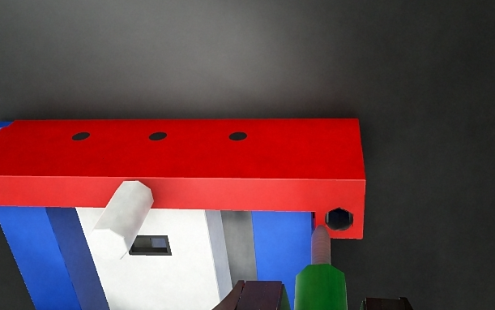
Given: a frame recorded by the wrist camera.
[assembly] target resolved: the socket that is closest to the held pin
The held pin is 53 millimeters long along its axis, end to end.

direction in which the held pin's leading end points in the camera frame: [0.10, -0.51, 0.85]

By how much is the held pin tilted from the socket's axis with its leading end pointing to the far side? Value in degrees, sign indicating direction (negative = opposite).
0
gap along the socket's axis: 1 mm
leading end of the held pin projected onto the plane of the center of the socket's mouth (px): (320, 226)
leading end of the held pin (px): (320, 227)

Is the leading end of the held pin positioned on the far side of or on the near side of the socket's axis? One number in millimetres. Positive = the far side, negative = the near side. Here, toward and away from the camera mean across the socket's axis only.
+3

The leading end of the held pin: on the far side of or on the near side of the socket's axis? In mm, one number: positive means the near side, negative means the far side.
-3
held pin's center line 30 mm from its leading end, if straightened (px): (319, 295)
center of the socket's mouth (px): (338, 220)
